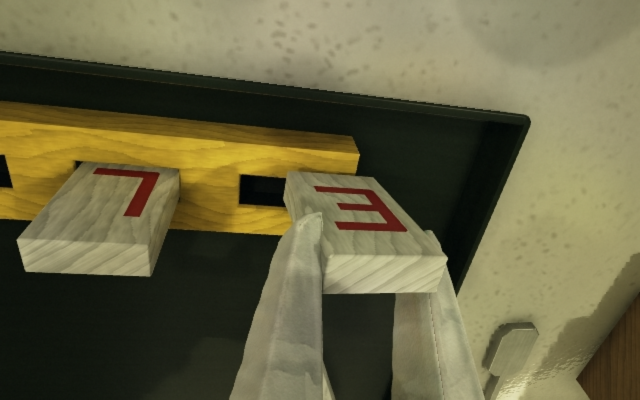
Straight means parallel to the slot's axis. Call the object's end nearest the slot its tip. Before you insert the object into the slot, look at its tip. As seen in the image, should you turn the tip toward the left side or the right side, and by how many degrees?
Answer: The right side, 9 degrees
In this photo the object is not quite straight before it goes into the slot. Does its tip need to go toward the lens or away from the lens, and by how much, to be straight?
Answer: Toward the lens, 4°
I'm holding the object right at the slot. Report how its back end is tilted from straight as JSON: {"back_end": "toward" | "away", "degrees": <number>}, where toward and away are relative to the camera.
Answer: {"back_end": "toward", "degrees": 4}
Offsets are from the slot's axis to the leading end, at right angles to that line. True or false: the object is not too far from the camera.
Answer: True
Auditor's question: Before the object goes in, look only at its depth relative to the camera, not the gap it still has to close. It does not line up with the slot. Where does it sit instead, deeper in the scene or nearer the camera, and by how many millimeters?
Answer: Nearer the camera, 3.6 mm
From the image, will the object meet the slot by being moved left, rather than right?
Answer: Yes
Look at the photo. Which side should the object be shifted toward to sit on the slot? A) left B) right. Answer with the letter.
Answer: A
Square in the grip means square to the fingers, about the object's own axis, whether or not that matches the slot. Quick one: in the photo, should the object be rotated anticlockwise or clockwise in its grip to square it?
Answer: It should be rotated clockwise in its grip.
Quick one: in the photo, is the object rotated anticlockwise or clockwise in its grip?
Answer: It's rotated anticlockwise in its grip.
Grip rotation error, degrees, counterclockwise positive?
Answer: +12°
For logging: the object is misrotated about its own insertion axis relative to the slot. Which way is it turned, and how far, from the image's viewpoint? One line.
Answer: clockwise 3 degrees
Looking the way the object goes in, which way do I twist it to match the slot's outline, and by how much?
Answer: Counterclockwise, 3°
